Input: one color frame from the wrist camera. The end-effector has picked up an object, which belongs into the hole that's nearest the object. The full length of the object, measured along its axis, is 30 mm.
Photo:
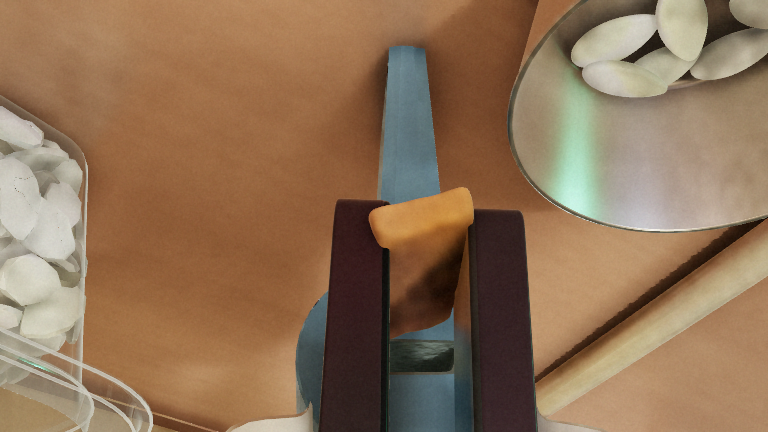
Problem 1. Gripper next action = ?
Swing the object's tail end 4° farther from the camera, pivoting on its leading end. Move the object 2 mm right and 2 mm farther from the camera. Then slide it straight in.
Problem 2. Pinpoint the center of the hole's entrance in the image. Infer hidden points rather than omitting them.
(415, 357)
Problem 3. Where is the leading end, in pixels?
(409, 324)
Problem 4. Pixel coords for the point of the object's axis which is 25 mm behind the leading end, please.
(422, 230)
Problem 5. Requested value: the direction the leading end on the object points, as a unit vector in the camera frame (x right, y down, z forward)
[-0.04, 0.55, 0.83]
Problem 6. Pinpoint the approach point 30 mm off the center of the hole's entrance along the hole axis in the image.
(437, 245)
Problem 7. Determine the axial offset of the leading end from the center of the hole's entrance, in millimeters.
13 mm
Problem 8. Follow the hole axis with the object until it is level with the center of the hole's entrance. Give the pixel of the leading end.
(402, 368)
